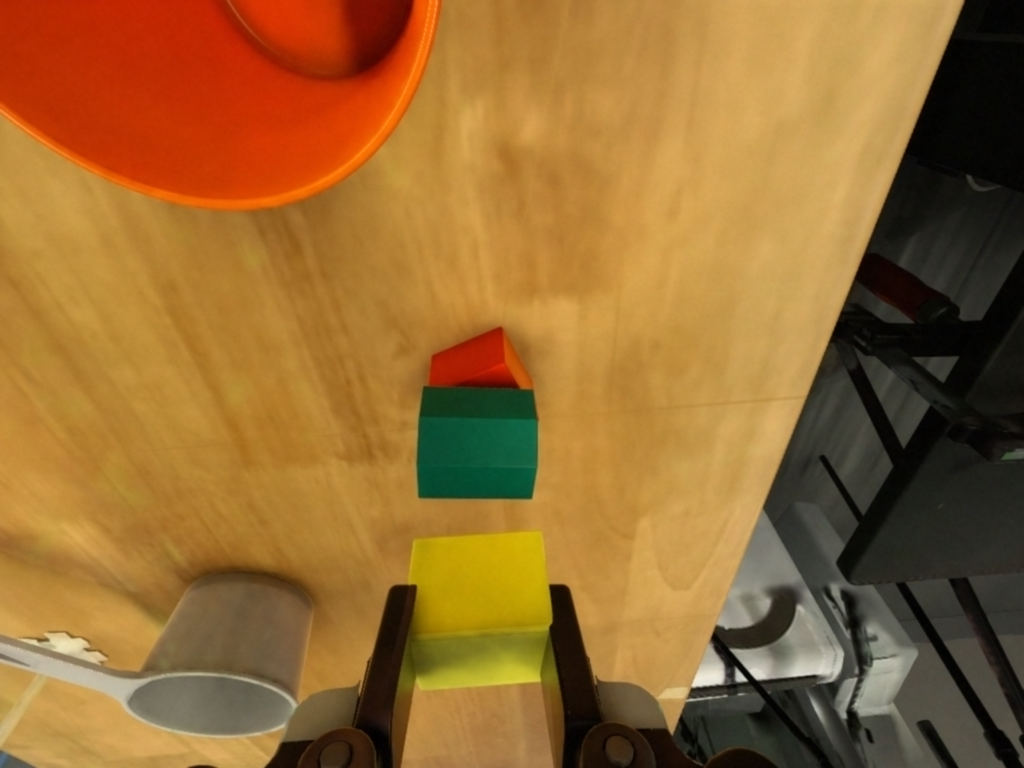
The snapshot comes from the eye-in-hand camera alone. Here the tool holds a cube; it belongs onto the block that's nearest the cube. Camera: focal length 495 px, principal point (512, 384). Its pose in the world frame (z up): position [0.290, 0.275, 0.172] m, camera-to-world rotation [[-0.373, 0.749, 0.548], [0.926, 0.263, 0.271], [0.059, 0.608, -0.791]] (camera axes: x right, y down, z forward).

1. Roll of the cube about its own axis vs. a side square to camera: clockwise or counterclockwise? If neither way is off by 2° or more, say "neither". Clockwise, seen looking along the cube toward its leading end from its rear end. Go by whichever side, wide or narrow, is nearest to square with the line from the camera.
Counterclockwise
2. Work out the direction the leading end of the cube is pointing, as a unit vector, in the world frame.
[-0.01, 0.00, -1.00]
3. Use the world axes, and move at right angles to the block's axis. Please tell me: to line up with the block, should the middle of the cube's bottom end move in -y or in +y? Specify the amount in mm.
-y, 2.9 mm
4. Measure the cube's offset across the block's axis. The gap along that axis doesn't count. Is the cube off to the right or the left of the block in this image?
The right
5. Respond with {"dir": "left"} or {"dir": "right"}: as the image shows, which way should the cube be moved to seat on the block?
{"dir": "left"}
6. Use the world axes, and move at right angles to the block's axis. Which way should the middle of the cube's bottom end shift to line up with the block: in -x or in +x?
-x
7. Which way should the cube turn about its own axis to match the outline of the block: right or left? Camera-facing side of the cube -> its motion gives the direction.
Right
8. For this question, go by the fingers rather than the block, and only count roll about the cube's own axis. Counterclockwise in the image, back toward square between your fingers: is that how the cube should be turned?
No
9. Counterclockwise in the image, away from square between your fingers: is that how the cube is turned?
Yes
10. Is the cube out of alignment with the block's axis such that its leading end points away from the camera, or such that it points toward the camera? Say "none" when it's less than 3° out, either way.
none
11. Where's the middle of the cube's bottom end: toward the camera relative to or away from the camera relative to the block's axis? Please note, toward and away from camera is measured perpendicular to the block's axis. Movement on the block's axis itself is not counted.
Away
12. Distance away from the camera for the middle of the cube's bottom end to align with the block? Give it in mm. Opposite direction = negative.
-4.4
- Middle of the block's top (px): (476, 483)
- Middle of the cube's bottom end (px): (482, 561)
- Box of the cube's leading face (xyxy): [413, 524, 541, 593]
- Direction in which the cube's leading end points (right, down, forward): [-0.05, -0.61, 0.79]
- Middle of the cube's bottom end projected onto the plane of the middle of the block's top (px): (481, 492)
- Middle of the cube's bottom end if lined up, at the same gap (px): (476, 552)
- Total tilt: 0°
